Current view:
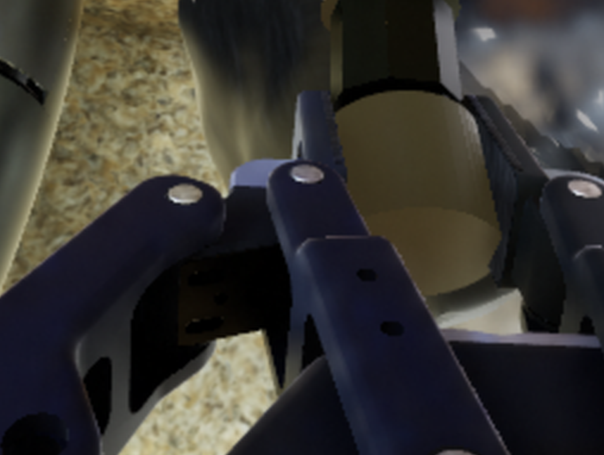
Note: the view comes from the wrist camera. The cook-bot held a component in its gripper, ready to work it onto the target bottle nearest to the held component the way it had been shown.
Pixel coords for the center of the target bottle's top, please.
(395, 107)
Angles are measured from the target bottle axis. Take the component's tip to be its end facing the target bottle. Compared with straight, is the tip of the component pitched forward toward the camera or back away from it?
The tip is pitched back away from the camera.
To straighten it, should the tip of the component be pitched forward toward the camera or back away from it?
The tip should be pitched forward toward the camera.
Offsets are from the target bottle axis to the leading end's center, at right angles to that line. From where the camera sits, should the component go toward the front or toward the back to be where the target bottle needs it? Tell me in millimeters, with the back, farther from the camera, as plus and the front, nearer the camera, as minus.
-4.0 mm
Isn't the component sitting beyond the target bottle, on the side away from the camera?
Yes
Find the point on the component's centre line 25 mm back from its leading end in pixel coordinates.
(412, 253)
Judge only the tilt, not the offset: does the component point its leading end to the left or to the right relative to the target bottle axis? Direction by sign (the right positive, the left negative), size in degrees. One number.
-3.3
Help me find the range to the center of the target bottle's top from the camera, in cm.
16.1 cm
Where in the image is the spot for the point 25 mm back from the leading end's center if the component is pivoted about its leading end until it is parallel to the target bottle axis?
(405, 265)
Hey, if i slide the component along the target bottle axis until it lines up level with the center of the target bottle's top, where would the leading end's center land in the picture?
(396, 115)
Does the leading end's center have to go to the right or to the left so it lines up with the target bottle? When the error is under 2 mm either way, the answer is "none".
none
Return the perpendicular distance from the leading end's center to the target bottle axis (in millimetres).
4.0 mm
